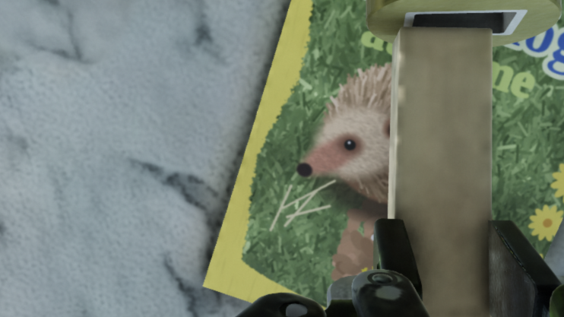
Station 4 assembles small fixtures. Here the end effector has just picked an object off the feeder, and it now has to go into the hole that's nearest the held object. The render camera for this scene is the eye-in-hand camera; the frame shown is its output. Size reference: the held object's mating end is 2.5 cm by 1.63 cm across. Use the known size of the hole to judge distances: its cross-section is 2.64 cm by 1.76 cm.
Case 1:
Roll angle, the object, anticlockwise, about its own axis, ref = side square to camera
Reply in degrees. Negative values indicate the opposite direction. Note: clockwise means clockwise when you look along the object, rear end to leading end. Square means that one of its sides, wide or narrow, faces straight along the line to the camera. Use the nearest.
-12
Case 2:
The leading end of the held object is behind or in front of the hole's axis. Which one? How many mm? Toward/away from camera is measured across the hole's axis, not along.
Behind, 2.0 mm
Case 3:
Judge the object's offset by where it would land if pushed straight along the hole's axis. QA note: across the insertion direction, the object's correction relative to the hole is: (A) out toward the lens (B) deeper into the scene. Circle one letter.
A
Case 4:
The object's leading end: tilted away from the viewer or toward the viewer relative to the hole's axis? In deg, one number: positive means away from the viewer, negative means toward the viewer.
0
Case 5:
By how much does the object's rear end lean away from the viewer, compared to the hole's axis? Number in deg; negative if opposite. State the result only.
0
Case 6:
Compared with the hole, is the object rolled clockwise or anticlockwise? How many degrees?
Clockwise, 6°
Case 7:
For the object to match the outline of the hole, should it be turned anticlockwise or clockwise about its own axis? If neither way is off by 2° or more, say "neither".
Anticlockwise
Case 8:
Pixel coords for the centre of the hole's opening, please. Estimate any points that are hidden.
(461, 23)
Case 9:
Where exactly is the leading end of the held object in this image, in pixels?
(440, 35)
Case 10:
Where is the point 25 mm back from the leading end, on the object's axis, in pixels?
(441, 124)
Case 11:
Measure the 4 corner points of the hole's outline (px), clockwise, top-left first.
(414, 13), (517, 12), (503, 33), (410, 34)
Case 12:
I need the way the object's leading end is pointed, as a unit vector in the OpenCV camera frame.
[0.02, -0.99, 0.17]
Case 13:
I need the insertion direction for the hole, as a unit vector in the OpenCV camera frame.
[0.01, -0.98, 0.18]
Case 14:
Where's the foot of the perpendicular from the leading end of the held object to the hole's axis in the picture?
(461, 32)
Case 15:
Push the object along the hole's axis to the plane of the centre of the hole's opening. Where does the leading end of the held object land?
(440, 27)
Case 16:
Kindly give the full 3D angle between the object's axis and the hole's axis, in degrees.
0°
